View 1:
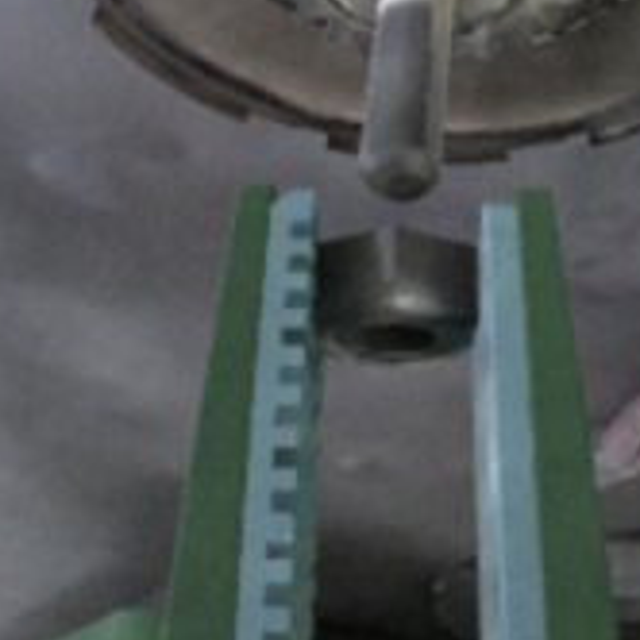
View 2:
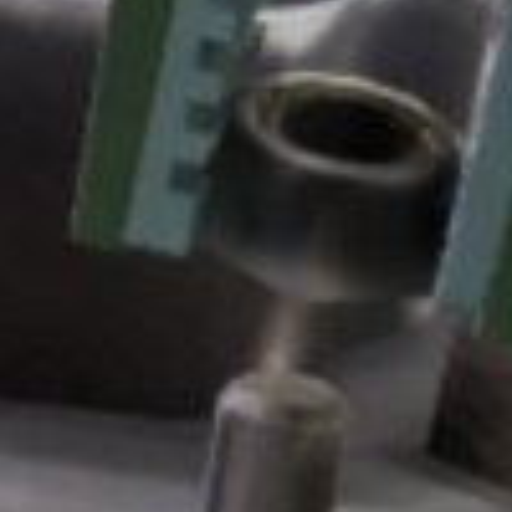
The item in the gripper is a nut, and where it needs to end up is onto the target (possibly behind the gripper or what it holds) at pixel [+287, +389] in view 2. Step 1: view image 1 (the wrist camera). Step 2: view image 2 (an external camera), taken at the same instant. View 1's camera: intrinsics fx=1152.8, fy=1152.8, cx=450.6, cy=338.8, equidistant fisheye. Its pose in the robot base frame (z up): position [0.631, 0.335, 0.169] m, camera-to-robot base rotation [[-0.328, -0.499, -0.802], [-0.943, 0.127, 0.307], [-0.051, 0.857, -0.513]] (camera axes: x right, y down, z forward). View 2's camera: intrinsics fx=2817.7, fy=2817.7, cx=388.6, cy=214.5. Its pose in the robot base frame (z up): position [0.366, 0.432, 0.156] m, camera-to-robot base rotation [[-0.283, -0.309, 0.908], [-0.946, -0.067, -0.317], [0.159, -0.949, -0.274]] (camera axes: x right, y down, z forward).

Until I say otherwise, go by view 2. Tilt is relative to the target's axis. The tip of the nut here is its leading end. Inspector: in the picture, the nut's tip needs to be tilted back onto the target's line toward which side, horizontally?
Right

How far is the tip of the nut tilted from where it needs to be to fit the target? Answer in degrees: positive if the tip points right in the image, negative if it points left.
-2.9°

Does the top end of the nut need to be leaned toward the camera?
No
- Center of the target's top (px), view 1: (397, 183)
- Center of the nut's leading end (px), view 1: (394, 265)
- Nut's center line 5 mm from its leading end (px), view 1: (393, 310)
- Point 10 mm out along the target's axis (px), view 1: (390, 258)
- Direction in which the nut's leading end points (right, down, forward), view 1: [-0.01, -0.94, 0.33]
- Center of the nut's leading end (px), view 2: (320, 235)
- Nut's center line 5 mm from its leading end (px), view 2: (334, 171)
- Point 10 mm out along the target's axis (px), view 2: (309, 252)
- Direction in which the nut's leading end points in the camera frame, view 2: [-0.20, 0.87, 0.46]
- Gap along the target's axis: 11.2 mm
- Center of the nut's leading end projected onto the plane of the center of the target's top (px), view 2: (296, 388)
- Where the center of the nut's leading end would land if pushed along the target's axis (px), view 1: (402, 181)
